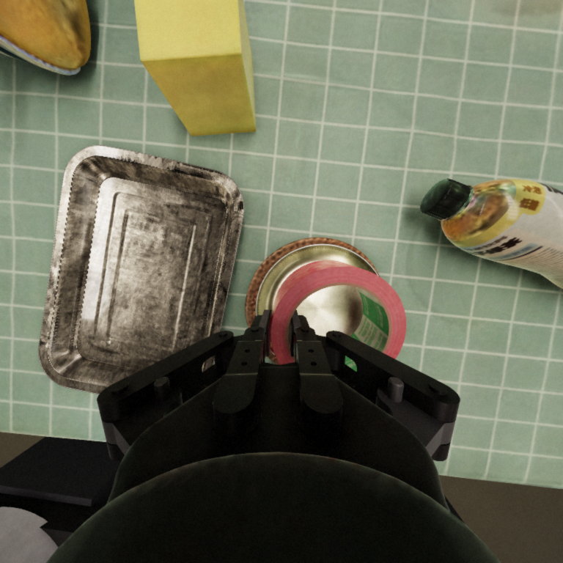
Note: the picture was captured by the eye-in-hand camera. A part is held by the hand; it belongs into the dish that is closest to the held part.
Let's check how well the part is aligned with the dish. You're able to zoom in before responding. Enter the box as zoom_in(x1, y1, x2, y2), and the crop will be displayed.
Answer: zoom_in(240, 200, 460, 420)
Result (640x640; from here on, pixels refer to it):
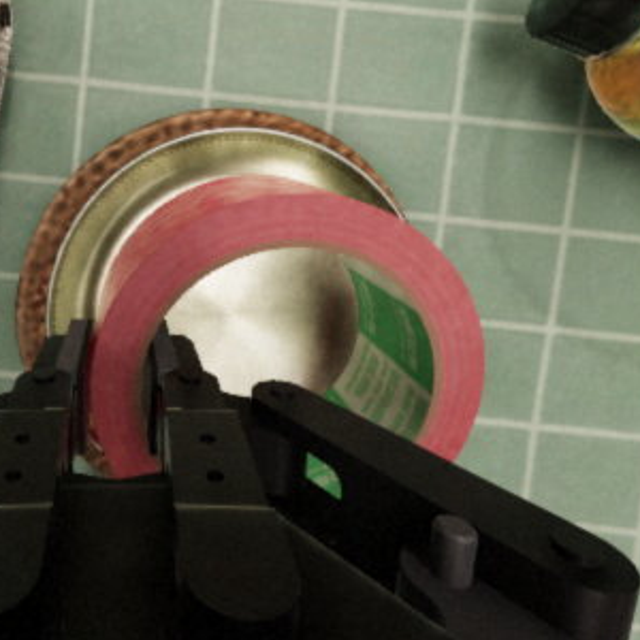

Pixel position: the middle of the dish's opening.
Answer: (239, 322)

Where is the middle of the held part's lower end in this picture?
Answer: (246, 325)

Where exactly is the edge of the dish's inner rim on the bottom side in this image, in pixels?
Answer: (236, 503)

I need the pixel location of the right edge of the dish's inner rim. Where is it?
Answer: (426, 322)

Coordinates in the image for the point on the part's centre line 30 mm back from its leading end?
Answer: (272, 367)

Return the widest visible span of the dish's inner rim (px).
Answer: 373 px

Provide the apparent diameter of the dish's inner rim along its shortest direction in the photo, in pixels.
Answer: 365 px

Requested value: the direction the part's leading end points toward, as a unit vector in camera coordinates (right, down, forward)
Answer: [0.00, -0.22, 0.97]

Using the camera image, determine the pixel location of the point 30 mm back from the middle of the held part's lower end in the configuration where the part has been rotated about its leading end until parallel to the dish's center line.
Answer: (272, 350)

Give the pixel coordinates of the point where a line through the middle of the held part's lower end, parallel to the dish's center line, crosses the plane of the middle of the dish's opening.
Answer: (240, 319)

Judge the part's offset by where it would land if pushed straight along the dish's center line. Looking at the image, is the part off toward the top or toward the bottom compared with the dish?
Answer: It's off toward the top of the image.

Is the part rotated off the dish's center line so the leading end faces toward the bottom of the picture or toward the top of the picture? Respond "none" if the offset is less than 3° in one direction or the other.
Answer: up

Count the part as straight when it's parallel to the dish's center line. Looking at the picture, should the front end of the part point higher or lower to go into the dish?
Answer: lower
